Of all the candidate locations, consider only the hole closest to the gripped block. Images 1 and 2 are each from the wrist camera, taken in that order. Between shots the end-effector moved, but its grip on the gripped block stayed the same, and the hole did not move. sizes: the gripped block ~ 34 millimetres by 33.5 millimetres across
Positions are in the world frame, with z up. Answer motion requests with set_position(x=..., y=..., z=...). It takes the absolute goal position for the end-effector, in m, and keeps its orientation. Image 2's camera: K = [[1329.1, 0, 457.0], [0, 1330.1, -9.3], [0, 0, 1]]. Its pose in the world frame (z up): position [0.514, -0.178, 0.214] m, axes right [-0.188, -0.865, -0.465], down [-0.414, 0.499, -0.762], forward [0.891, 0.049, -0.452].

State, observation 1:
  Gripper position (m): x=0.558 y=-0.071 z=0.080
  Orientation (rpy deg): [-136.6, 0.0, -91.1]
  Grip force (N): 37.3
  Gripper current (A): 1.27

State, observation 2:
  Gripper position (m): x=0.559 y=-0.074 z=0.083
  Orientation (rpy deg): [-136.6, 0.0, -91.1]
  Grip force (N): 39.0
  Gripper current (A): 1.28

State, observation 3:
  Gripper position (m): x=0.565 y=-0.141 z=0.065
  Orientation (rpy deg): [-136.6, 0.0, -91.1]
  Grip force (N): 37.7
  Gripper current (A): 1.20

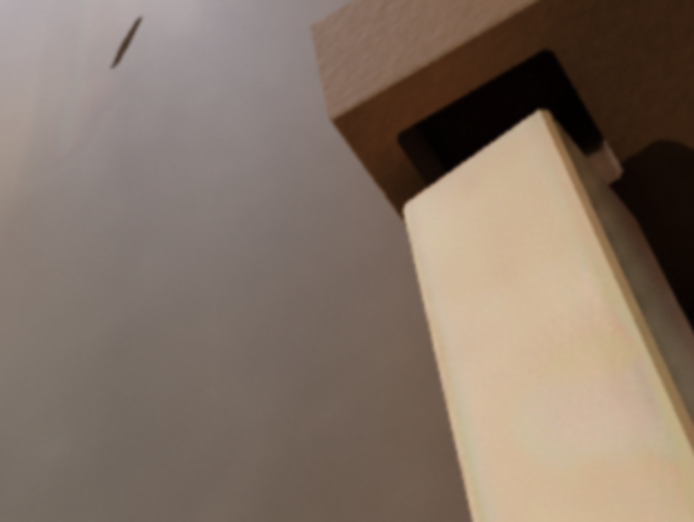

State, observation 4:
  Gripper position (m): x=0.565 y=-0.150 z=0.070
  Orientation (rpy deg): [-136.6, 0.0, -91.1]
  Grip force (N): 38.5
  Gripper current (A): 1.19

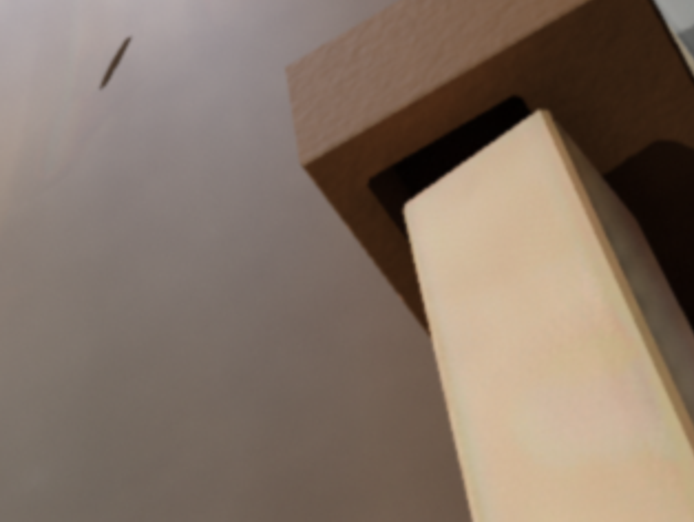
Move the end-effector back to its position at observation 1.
set_position(x=0.558, y=-0.071, z=0.080)
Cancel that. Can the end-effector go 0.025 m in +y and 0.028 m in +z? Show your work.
Now at x=0.565 y=-0.150 z=0.070
Move by x=0.000 y=0.025 z=0.028
x: 0.565 + 0.000 = 0.565
y: -0.150 + 0.025 = -0.125
z: 0.070 + 0.028 = 0.098
So: set_position(x=0.565, y=-0.125, z=0.098)
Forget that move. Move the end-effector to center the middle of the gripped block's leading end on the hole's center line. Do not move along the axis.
set_position(x=0.565, y=-0.144, z=0.070)
